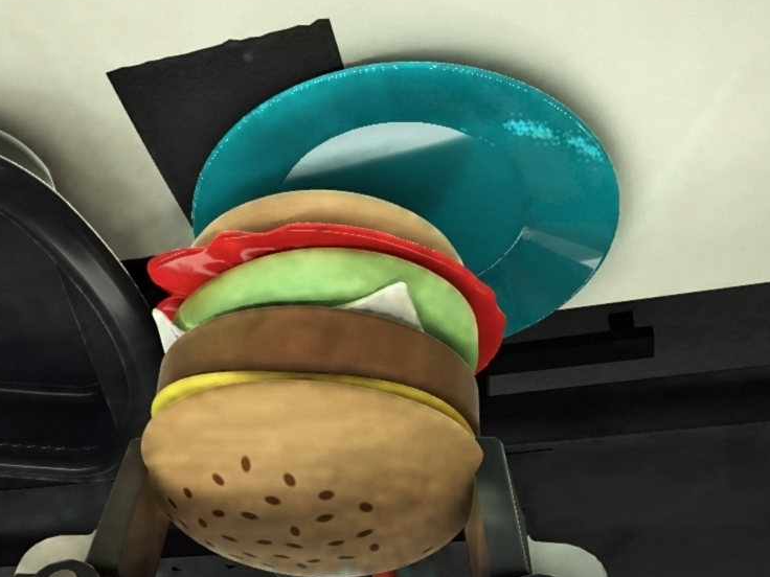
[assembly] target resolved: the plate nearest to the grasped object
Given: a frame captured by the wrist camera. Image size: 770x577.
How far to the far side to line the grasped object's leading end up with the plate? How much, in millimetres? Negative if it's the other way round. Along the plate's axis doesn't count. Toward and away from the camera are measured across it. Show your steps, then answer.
Leading end at [324, 270], plate at [397, 238]
Gap along the axis ≈ 12.0 mm
Pushed straight in, it lands at [326, 231]
Its miss has a component of 6.0 px to the near side
Scale that way ≈ 2.81 px/mm
Offset = 6.0 / 2.81 = 2.1 mm
Answer: +2.1
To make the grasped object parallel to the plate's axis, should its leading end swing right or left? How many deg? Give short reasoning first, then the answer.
Leading end at [324, 270]
50 mm back along its center line: [310, 470]
If it were straight, that would be at [310, 462]
The difference has a component of 0.9 px left
At about 4.92 px/mm, that's 0.9 / 4.92 = 0.2 mm
Its tail end leans asin(0.2 / 50) = 0° that way
Answer: 0°
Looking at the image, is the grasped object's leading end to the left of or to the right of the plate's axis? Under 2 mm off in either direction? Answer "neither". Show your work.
Leading end at [324, 270], plate at [397, 238]
Gap along the axis ≈ 12.0 mm
Pushed straight in, it lands at [326, 231]
Its miss has a component of 71.5 px left
Scale that way ≈ 4.18 px/mm
Offset = 71.5 / 4.18 = 17.1 mm
Answer: Left
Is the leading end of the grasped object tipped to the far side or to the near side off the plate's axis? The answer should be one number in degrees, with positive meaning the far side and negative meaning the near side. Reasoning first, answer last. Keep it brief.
Leading end at [324, 270]
50 mm back along its center line: [310, 470]
If it were straight, that would be at [310, 462]
The difference has a component of 9.0 px to the far side
At about 2.2 px/mm, that's 9.0 / 2.2 = 4.1 mm
Its tail end leans asin(4.1 / 50) = 5° that way, so its leading end points to the near side
Answer: -5
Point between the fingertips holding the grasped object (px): [313, 458]
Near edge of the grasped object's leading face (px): [321, 184]
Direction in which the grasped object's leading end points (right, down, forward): [0.09, -0.88, 0.47]
